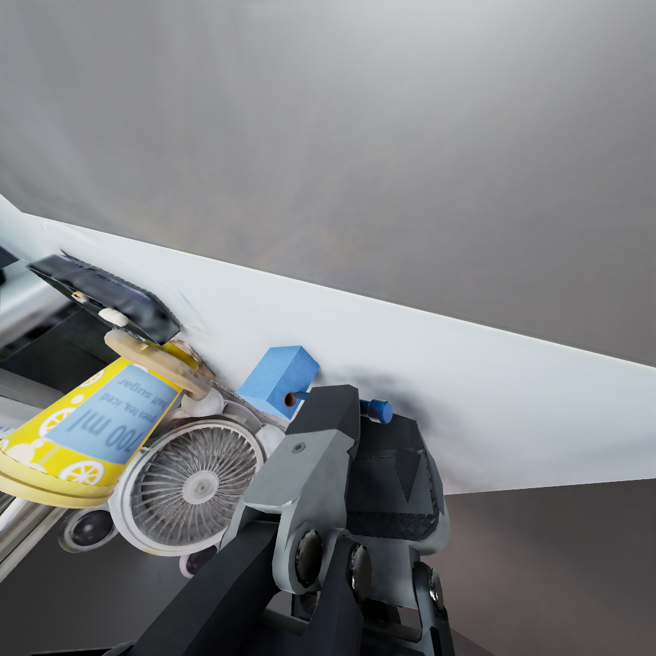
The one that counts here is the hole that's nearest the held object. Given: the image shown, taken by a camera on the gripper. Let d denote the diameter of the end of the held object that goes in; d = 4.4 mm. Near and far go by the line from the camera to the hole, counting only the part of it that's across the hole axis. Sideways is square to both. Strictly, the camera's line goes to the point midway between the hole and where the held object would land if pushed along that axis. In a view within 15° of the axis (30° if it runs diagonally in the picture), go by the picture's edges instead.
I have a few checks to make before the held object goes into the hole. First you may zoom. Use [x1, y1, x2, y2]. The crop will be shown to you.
[260, 350, 360, 450]
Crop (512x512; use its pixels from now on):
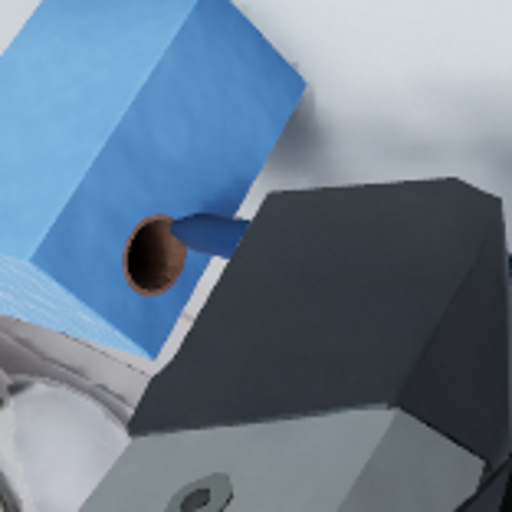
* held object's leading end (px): [175, 227]
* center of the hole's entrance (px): [155, 255]
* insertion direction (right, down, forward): [-0.72, 0.10, 0.69]
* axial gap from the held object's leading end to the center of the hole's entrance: 0 mm
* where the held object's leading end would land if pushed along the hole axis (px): [173, 226]
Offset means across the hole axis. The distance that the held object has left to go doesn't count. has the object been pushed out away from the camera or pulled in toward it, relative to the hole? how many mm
pushed out away from the camera, 2 mm
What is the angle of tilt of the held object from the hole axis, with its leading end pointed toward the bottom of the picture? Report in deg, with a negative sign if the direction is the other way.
-1
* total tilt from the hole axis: 1 degree
